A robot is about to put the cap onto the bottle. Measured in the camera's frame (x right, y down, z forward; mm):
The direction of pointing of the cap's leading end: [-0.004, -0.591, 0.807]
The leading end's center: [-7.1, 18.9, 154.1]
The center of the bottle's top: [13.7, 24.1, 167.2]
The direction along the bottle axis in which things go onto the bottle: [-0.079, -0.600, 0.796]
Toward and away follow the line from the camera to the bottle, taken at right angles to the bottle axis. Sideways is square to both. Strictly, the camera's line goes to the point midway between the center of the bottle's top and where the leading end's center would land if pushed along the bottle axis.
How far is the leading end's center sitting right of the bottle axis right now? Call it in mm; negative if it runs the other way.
-19.9
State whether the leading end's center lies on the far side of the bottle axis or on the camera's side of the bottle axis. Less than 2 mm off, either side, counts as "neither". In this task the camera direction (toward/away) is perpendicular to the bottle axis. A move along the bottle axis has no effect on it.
Camera's side
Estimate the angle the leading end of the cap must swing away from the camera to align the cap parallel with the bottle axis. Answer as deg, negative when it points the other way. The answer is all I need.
-1
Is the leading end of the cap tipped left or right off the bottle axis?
Right
